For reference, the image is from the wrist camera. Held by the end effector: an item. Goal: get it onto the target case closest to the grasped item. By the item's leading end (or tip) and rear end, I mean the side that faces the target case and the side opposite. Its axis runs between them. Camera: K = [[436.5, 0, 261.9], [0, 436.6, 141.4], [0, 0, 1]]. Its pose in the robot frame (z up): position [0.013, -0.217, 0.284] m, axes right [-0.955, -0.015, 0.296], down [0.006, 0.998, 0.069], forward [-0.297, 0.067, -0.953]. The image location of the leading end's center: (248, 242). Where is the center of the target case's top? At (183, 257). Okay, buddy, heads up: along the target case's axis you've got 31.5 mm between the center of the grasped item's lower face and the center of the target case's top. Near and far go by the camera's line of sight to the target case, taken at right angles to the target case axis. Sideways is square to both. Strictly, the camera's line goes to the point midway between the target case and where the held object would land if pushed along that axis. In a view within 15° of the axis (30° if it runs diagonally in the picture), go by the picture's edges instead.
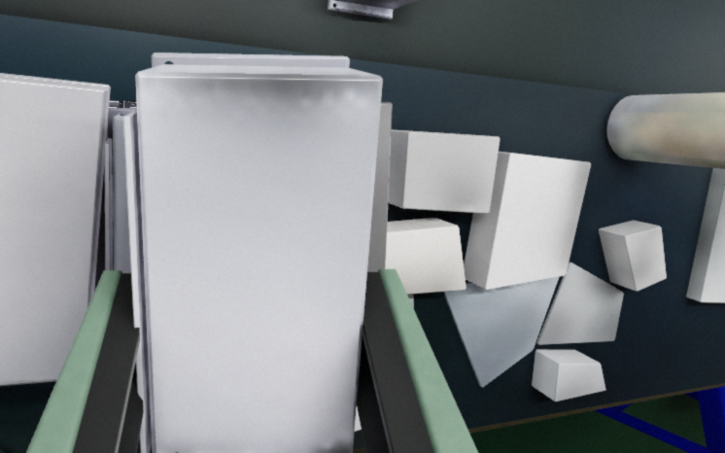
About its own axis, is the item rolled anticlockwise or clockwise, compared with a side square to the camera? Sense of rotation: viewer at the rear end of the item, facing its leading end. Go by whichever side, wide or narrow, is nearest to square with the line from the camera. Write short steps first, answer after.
Across its leading end, its midline runs from (158, 242) to (337, 242)
Square to the camera, that would run from (158, 246) to (337, 238)
So it's rolled about 3° clockwise
Final answer: clockwise
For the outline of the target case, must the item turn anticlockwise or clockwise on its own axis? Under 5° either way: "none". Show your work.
Across its leading end, its midline runs from (158, 242) to (337, 242)
Matched to the target case, that would run from (158, 241) to (337, 244)
So it's rolled about 1° anticlockwise
Final answer: none
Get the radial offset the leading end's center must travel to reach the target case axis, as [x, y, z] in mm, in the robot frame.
[15.3, 13.4, 0.0]
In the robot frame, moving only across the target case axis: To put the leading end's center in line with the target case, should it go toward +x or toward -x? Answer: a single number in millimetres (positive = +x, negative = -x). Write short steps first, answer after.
Move to the right ≈ -20.0 mm, along [-0.86, -0.51, 0.00]
Move further from the camera ≈ 3.8 mm, along [-0.51, 0.86, 0.00]
x: -20.0 × -0.86 + 3.8 × -0.51 = 15.3 mm
Final answer: +15.3
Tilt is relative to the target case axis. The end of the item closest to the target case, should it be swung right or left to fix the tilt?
It should be swung left.
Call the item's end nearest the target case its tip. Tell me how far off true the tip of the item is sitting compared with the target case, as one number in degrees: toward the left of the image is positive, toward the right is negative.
-17°
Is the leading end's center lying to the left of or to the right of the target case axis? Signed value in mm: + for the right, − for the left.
+20.0
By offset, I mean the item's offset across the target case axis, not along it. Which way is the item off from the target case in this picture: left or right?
right
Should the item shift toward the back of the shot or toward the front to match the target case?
Toward the back
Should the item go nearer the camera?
No
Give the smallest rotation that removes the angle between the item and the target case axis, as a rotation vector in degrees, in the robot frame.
[9, -14, 0]
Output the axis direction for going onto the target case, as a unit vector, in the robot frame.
[0.00, 0.00, -1.00]
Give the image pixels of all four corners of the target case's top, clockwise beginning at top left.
(102, 116), (257, 118), (254, 378), (105, 404)
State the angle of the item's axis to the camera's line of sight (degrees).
26°
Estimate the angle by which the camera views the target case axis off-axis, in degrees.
20°
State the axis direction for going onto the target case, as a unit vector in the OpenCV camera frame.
[-0.30, -0.07, 0.95]
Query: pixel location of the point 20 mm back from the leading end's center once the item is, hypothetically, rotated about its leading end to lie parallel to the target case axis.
(269, 265)
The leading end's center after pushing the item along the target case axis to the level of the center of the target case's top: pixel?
(225, 217)
